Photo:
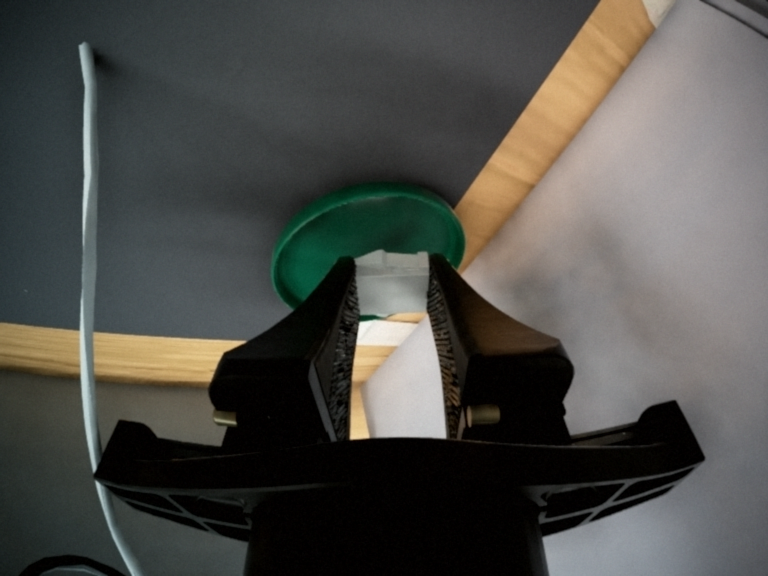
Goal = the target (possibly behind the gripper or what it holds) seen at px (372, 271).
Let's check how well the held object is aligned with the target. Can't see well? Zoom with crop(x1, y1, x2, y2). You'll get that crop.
crop(130, 70, 520, 460)
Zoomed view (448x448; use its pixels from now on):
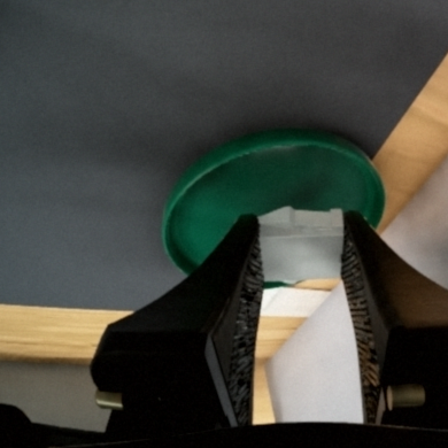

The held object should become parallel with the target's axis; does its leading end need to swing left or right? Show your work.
Leading end at [299, 237]
10 mm back along its center line: [300, 261]
If it were straight, that would be at [307, 263]
The difference has a component of 6.3 px left
At about 3.19 px/mm, that's 6.3 / 3.19 = 2.0 mm
Its rear end leans asin(2.0 / 10) = 12° that way, so its leading end points right
Answer: left

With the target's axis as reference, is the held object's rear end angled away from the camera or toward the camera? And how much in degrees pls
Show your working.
If it were straight, the held object would be seen about 55° from end-on
It's seen about 48° from end-on
Its rear end leans 55 - 48 = 7° toward the camera, so its leading end points away from the camera
Answer: 7 degrees toward

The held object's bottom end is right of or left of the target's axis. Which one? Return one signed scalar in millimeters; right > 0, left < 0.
6.7

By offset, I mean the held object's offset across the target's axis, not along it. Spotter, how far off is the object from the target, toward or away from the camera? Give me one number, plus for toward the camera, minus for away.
+15.8 mm

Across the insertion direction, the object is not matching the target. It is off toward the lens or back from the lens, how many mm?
Toward the lens, 15.8 mm.

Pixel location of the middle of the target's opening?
[278, 231]

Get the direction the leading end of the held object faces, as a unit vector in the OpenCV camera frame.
[-0.01, -0.76, 0.64]

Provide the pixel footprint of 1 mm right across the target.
2.6

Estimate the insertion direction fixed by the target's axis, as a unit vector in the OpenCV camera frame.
[-0.22, -0.80, 0.55]

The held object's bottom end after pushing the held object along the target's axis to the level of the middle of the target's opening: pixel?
[288, 200]
